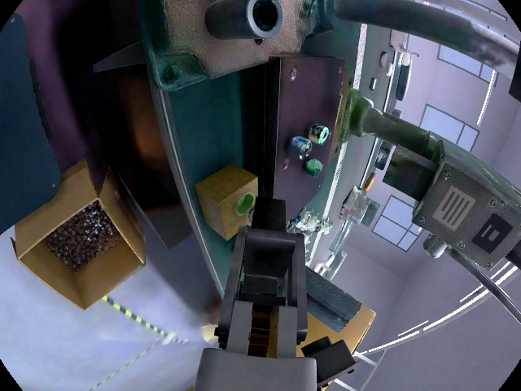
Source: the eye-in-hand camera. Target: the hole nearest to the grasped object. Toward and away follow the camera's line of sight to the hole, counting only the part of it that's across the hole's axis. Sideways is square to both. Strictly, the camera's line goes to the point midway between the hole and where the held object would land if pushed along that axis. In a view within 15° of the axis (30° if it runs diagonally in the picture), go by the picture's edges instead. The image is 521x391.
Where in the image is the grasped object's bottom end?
(249, 212)

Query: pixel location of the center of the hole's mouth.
(245, 204)

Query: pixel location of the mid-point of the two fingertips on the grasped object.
(268, 216)

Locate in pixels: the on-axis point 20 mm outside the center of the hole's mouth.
(262, 215)

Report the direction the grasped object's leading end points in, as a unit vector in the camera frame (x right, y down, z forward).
[-0.78, -0.45, 0.44]

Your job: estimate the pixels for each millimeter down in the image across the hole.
1.1

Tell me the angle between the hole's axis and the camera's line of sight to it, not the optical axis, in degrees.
57.9°

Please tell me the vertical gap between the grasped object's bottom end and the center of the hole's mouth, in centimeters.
1.02 cm

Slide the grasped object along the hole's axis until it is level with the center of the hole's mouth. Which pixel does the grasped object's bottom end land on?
(241, 206)

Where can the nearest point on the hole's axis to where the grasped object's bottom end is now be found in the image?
(253, 209)
